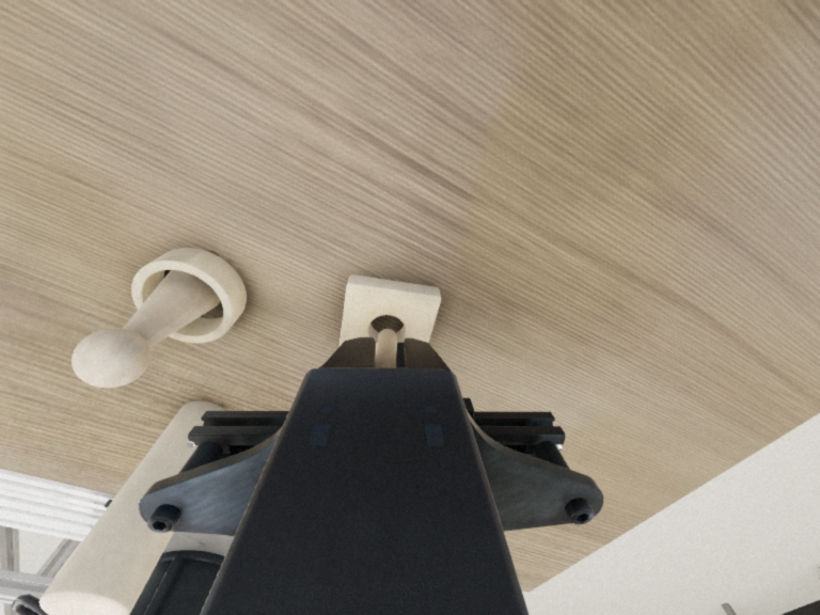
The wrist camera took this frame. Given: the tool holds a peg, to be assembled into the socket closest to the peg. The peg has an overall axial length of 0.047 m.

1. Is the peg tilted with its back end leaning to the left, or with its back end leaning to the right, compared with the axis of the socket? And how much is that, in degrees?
0°
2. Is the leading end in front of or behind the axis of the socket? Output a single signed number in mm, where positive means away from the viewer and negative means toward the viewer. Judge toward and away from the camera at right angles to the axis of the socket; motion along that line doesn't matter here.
1.6
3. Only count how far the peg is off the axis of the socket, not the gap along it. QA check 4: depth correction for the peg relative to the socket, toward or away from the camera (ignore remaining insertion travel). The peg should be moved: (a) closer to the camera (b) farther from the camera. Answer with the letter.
a
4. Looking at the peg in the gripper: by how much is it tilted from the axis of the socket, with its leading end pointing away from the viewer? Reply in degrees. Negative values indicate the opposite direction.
8
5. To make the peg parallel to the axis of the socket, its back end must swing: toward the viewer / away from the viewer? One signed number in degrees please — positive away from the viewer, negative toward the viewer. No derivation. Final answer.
8
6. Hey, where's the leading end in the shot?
(387, 336)
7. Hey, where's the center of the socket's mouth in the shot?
(386, 331)
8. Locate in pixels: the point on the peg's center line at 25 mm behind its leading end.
(386, 364)
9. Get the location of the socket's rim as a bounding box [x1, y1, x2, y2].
[368, 315, 405, 346]
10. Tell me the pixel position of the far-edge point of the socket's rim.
(386, 346)
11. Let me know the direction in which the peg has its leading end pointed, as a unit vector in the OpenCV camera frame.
[-0.05, -0.38, 0.93]
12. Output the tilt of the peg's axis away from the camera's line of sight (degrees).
27°
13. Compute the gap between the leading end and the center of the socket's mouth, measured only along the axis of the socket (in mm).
2.0 mm
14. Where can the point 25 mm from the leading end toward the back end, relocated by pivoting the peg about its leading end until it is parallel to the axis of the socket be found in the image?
(385, 371)
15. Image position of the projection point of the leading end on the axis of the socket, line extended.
(386, 333)
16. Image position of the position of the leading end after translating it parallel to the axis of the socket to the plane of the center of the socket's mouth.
(387, 334)
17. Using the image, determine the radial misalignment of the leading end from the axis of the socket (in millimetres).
1.6 mm
